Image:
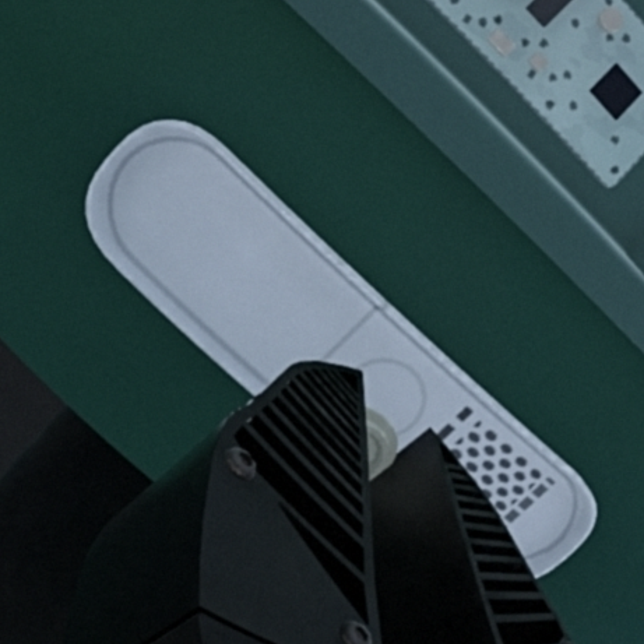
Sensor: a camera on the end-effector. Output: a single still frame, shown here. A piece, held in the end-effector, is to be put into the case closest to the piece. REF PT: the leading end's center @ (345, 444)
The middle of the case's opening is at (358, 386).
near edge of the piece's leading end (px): (342, 403)
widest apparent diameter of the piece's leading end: 103 px
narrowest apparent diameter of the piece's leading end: 78 px
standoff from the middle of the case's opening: 35.8 mm
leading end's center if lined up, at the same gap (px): (365, 459)
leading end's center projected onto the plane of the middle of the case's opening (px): (343, 374)
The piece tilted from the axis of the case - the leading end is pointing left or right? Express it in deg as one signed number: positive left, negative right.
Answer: 1
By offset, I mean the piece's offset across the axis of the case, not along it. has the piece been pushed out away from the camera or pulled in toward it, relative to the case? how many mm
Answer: pulled in toward the camera, 3.3 mm
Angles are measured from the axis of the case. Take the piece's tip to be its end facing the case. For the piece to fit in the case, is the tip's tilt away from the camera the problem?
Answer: No
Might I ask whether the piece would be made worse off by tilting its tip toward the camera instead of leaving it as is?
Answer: Yes
